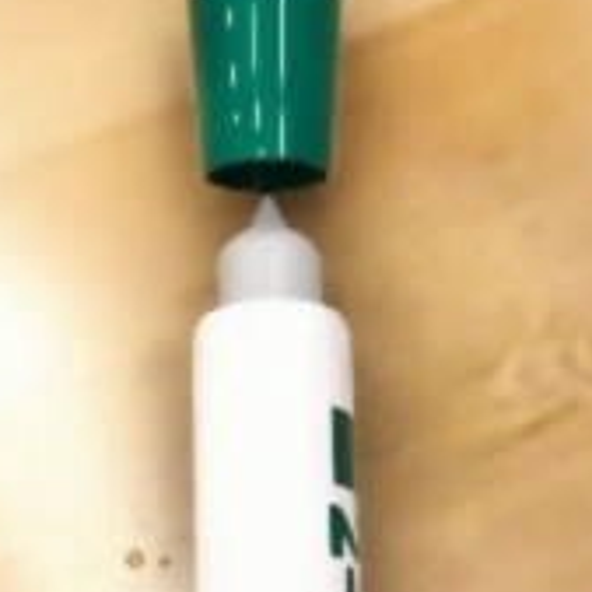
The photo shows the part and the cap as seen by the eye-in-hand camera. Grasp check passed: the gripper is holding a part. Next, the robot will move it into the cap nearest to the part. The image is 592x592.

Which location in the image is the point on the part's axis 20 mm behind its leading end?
(272, 363)
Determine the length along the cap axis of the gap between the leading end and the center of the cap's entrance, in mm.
2.1
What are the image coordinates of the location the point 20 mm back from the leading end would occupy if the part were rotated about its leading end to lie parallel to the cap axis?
(270, 369)
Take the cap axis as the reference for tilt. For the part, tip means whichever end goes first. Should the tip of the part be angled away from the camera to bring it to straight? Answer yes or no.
no
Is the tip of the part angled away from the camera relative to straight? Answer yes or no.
yes
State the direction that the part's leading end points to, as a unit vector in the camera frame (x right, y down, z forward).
[-0.02, -0.95, 0.31]
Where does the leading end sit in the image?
(267, 198)
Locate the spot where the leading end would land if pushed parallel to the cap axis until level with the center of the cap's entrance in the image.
(267, 180)
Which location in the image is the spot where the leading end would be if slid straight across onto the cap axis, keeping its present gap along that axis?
(267, 194)
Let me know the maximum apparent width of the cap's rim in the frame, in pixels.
120
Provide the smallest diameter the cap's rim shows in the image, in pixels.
31
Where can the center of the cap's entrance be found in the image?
(267, 176)
